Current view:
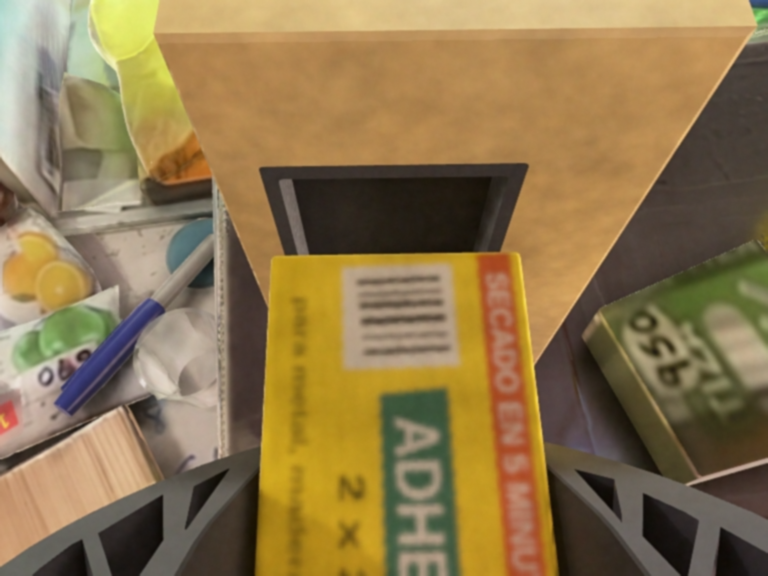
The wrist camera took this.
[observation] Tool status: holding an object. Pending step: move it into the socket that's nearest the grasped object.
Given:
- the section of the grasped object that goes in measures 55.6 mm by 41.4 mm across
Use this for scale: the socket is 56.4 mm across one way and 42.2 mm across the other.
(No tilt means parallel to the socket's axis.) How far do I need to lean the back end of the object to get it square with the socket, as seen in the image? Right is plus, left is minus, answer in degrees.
-2°
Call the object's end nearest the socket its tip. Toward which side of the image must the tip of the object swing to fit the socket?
Right
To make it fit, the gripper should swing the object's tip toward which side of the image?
Right
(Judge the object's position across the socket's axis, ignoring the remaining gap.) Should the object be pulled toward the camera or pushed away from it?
pushed
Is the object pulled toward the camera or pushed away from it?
pulled
